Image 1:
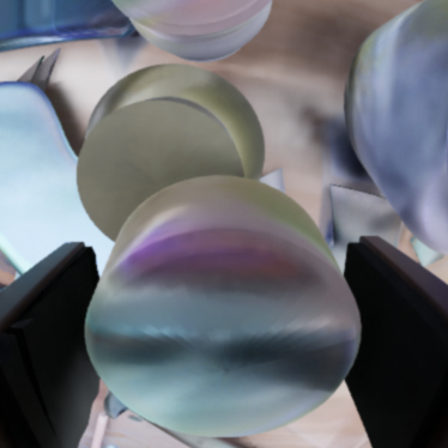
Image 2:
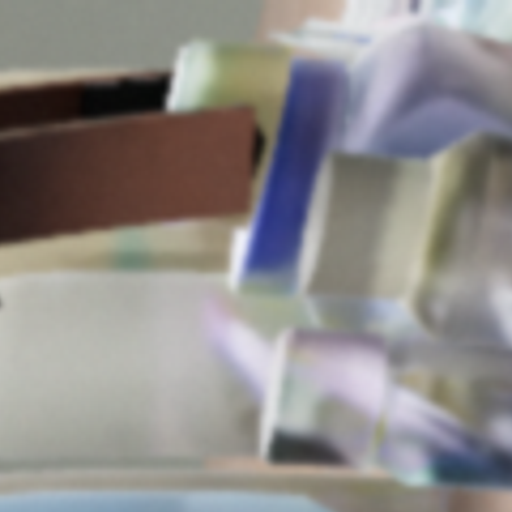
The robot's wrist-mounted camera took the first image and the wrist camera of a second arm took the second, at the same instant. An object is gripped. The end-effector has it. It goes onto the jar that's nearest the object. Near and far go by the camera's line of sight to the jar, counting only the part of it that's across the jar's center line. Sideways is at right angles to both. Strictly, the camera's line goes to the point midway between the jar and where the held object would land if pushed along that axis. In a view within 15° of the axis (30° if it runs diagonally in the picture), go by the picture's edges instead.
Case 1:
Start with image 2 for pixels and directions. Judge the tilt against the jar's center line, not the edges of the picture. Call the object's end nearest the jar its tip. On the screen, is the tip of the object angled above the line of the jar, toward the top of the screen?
No
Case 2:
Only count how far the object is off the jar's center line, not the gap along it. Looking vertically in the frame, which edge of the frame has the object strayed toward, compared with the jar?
The top edge
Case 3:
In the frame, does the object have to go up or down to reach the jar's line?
It has to go down in the frame.
